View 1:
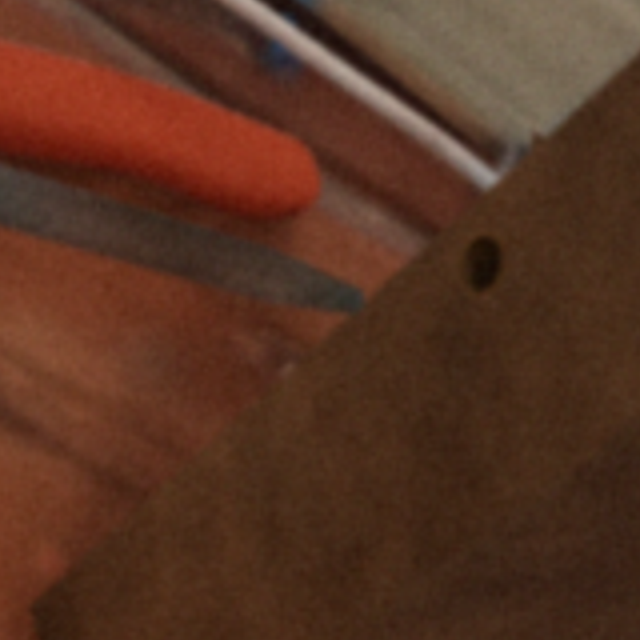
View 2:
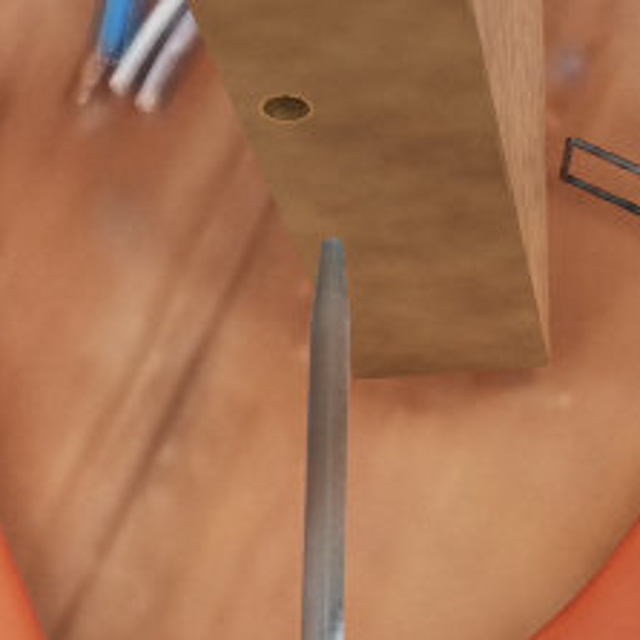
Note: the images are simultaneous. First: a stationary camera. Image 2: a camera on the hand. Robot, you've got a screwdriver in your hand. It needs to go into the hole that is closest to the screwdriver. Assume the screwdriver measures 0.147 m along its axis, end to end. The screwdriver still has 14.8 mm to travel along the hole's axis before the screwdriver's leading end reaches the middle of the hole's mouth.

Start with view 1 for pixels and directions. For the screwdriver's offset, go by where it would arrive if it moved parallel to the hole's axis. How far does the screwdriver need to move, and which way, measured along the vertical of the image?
6 mm toward the top
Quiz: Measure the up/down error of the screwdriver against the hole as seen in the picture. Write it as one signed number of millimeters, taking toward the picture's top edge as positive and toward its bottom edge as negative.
-6 mm
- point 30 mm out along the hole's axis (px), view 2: [279, 356]
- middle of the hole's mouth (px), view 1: [481, 263]
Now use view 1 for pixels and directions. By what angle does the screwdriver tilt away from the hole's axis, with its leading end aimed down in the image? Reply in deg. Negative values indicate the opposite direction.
1
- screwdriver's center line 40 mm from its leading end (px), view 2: [325, 585]
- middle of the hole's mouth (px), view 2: [286, 108]
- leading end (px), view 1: [354, 300]
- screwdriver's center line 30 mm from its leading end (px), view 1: [86, 224]
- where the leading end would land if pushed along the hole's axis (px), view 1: [467, 330]
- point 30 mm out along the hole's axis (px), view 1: [238, 191]
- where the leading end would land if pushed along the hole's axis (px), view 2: [334, 124]
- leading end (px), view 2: [332, 243]
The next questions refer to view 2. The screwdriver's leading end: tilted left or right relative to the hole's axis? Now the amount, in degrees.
0°
